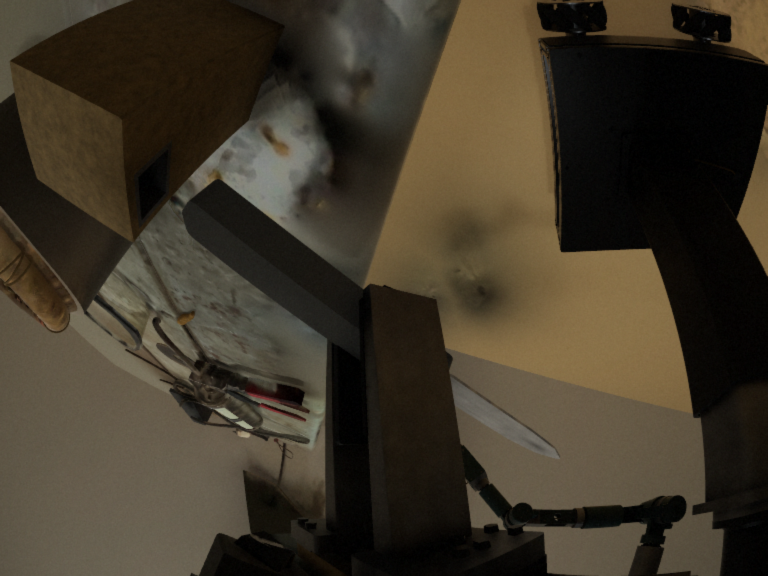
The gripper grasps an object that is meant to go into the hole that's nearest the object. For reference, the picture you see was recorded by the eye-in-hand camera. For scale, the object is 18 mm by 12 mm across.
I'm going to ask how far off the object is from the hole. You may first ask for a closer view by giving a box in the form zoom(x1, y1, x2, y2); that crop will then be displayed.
zoom(130, 80, 440, 390)
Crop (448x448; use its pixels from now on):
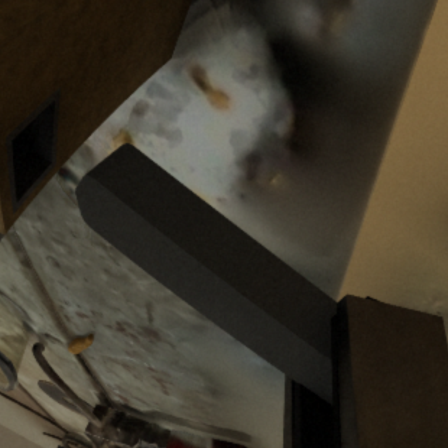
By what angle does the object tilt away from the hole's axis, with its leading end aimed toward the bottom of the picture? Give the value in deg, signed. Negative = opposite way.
-8
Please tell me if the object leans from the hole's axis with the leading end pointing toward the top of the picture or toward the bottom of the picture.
up
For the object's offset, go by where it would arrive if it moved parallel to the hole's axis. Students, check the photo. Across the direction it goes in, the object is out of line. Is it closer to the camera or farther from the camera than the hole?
Farther
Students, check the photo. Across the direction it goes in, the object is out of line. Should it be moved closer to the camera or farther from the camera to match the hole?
Closer
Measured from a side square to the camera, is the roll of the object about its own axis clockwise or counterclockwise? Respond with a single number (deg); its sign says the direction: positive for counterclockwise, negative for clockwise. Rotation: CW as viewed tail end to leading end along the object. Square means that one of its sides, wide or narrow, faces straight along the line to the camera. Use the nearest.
-31
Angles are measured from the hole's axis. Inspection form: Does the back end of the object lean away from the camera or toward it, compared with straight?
The back end leans 6° toward the camera.
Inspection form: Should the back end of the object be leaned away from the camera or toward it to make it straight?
The back end should be leaned 6° away from the camera.
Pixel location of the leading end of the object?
(93, 174)
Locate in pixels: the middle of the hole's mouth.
(34, 152)
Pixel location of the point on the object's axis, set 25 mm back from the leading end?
(179, 241)
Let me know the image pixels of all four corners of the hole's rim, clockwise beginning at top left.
(11, 140), (55, 99), (52, 162), (16, 203)
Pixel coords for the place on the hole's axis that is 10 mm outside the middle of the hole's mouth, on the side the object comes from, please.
(71, 174)
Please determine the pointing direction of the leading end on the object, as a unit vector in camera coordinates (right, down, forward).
[-0.78, -0.59, -0.20]
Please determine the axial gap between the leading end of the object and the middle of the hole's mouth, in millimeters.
10.6
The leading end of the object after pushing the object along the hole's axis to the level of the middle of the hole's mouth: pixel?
(56, 153)
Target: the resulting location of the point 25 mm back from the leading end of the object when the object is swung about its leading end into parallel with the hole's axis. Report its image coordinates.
(189, 228)
